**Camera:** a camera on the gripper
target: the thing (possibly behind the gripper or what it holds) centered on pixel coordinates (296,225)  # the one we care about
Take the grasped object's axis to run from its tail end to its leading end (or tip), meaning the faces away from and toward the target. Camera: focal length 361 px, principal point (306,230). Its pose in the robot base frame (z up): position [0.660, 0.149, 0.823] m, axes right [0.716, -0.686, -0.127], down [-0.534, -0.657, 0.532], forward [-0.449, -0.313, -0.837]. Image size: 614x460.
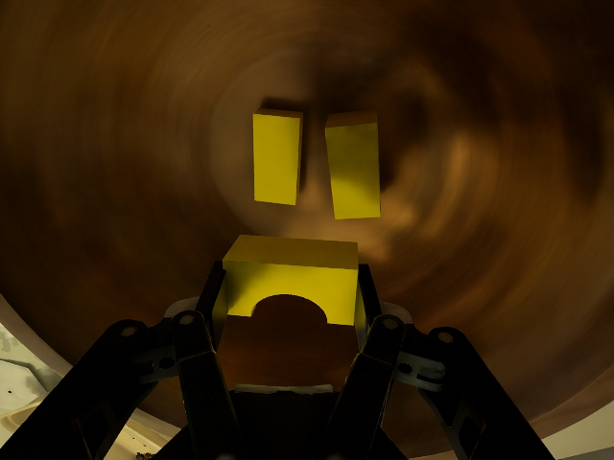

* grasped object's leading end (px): (297,263)
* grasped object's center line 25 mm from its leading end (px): (290,288)
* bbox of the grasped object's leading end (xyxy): [240, 234, 357, 291]
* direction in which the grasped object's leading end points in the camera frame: [0.11, -0.38, 0.92]
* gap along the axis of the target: 3.9 mm
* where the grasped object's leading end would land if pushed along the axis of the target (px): (298,258)
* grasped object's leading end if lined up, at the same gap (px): (295,230)
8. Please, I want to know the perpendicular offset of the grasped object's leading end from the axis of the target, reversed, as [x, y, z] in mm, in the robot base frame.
[13.7, 15.5, 0.0]
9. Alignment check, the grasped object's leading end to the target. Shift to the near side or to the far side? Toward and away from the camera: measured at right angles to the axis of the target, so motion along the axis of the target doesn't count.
near side
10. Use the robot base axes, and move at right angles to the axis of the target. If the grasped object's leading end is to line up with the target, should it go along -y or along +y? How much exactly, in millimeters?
+y, 15.5 mm
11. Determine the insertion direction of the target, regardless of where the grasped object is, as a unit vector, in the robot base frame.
[0.00, 0.00, -1.00]
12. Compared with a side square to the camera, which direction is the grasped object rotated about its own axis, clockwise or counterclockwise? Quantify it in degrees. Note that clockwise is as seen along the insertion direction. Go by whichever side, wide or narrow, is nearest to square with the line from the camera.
counterclockwise, 14°
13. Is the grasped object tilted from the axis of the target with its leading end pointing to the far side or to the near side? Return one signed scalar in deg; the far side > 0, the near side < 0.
10
